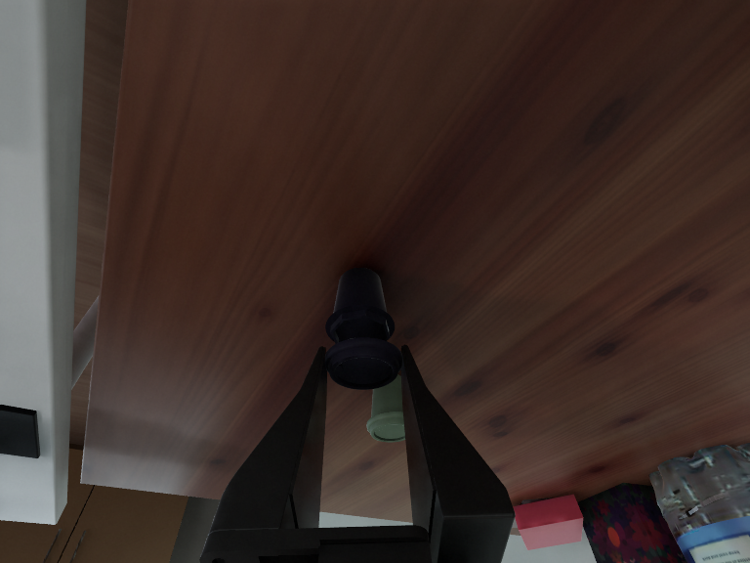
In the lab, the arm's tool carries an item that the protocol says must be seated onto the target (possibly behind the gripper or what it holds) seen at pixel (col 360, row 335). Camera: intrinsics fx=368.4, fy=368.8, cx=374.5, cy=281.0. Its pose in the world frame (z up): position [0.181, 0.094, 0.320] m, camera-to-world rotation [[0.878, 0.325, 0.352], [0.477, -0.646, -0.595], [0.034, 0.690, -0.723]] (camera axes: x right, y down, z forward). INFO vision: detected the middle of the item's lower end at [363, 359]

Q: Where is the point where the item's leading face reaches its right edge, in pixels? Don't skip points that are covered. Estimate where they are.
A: [402, 359]
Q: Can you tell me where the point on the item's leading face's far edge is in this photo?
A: [363, 379]
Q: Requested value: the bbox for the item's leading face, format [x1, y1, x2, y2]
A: [324, 337, 402, 379]
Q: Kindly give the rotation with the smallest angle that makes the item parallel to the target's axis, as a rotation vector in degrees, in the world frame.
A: [-3, -1, 0]
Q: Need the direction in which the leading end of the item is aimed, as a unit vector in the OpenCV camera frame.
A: [-0.02, -0.73, 0.69]
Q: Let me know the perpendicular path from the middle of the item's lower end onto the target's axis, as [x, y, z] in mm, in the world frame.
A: [0.9, -5.3, 0.0]
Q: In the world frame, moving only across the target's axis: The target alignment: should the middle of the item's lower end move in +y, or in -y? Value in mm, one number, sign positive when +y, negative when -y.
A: -5.3
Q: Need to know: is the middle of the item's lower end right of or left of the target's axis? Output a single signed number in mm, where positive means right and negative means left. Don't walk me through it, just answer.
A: 1.7
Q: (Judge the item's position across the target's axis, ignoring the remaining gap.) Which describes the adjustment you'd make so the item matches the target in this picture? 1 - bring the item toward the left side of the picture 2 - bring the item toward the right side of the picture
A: 1
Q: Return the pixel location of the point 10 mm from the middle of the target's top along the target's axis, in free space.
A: [360, 351]
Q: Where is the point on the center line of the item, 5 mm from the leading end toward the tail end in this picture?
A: [363, 369]
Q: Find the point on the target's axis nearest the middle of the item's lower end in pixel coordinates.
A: [360, 366]
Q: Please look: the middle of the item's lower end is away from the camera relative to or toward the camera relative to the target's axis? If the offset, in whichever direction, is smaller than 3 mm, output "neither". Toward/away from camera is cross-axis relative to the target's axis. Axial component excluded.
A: Toward
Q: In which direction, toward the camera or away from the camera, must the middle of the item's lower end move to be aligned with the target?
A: Away
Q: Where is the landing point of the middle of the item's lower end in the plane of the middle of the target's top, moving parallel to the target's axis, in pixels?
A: [363, 328]
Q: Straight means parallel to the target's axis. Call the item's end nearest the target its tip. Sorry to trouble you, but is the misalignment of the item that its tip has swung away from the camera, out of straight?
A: No
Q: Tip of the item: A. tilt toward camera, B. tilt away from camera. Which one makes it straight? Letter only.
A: B
